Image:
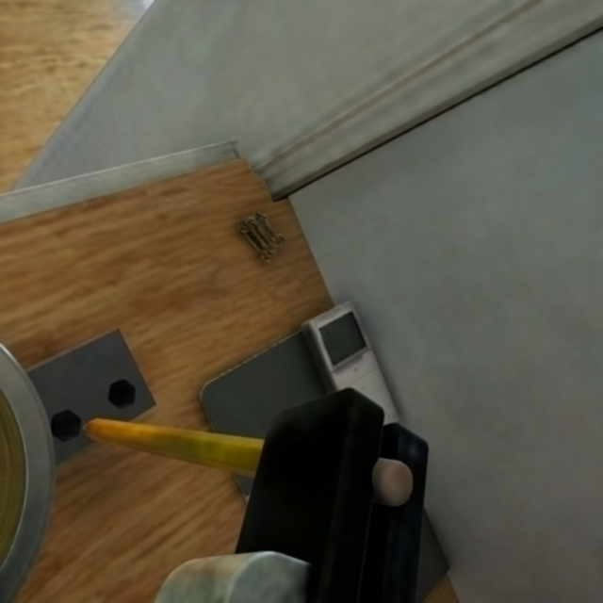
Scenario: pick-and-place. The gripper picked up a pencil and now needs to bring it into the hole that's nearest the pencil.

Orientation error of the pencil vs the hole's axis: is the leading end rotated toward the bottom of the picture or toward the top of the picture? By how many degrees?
Up, 4°
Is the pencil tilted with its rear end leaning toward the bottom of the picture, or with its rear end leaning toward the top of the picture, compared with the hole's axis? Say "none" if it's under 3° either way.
Down
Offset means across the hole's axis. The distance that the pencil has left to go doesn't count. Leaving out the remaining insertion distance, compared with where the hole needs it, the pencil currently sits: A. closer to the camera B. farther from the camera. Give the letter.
A
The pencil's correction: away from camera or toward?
Away from the camera.
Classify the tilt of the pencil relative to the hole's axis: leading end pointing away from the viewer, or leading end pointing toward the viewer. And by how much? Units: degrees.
Away, 4°
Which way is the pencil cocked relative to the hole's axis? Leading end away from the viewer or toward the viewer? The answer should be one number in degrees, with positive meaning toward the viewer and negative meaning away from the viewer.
-4
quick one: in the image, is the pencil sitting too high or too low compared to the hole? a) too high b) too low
b
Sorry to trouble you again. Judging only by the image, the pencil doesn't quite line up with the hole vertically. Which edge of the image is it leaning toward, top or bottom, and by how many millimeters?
Bottom, 1 mm
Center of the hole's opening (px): (65, 425)
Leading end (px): (82, 426)
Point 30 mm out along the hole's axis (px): (91, 423)
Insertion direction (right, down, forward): [-0.62, 0.18, 0.76]
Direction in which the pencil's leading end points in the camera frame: [-0.57, 0.12, 0.81]
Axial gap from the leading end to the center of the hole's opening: 29 mm
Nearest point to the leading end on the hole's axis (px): (91, 423)
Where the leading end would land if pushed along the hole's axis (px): (57, 428)
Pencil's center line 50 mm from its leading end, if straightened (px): (138, 422)
